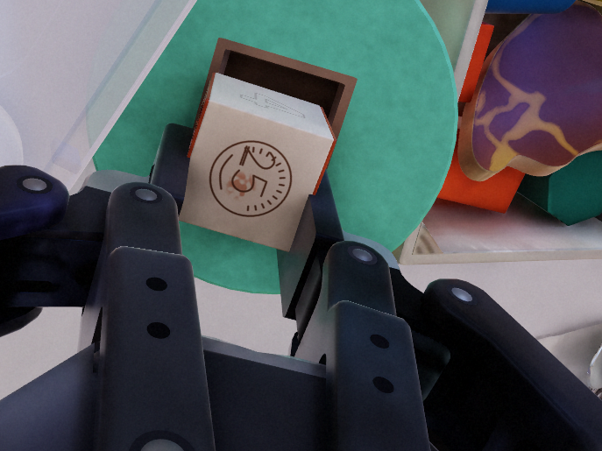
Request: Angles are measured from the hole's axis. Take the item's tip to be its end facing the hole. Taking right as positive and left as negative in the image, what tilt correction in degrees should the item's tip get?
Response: 6°
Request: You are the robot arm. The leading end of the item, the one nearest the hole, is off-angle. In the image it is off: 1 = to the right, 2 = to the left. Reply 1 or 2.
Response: 2
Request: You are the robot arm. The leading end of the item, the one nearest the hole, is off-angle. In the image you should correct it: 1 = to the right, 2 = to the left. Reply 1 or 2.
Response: 1
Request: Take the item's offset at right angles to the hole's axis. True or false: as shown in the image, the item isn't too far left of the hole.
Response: False
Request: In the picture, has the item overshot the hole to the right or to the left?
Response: It has overshot to the left.
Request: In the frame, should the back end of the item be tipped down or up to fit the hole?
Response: up
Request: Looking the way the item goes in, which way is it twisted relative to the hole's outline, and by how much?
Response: Clockwise, 3°
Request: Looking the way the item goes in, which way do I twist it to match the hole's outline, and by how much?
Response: Counterclockwise, 3°
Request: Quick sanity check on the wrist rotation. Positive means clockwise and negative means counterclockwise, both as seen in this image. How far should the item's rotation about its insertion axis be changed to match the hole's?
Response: -3°
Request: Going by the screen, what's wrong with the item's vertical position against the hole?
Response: It's low
